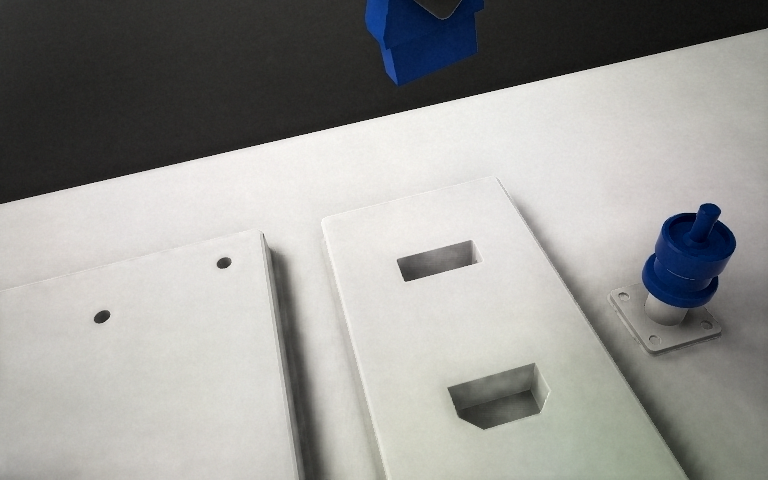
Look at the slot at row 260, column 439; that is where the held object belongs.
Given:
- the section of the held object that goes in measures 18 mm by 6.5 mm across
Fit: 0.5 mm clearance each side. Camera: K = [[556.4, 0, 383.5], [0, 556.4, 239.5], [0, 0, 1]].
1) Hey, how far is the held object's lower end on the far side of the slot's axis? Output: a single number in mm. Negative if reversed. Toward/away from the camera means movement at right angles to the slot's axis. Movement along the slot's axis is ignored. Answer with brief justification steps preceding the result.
Bottom at [431, 62], slot at [439, 260]
Gap along the axis ≈ 42.4 mm
Pushed straight in, it lands at [436, 211]
Its miss has a component of 48.8 px away from the camera
Scale that way ≈ 2.89 px/mm
Offset = 48.8 / 2.89 = 16.9 mm
=> 16.9
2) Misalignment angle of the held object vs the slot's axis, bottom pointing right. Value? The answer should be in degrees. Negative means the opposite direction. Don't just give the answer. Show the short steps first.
Bottom at [431, 62]
10 mm back along its center line: [424, 17]
If it were straight, that would be at [429, 14]
The difference has a component of 5.4 px left
At about 5.24 px/mm, that's 5.4 / 5.24 = 1.0 mm
Its top leans asin(1.0 / 10) = 6° that way, so its bottom points right
=> 6
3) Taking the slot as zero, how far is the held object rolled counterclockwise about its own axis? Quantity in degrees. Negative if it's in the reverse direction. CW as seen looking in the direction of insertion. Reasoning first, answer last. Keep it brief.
Across its bottom, its midline runs from [392, 79] to [470, 45]
Matched to the slot, that would run from [390, 76] to [473, 48]
So it's rolled about 8° counterclockwise
=> 8
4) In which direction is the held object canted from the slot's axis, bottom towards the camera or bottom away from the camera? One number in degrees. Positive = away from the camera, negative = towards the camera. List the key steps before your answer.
Bottom at [431, 62]
10 mm back along its center line: [424, 17]
If it were straight, that would be at [429, 14]
The difference has a component of 1.5 px towards the camera
At about 2.37 px/mm, that's 1.5 / 2.37 = 0.6 mm
Its top leans asin(0.6 / 10) = 3° that way, so its bottom points away from the camera
=> 3
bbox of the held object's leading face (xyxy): [385, 39, 478, 86]
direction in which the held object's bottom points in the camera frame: [0.20, 0.63, 0.75]
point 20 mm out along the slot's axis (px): [437, 198]
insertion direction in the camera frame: [0.09, 0.68, 0.72]
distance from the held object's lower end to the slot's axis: 16.9 mm
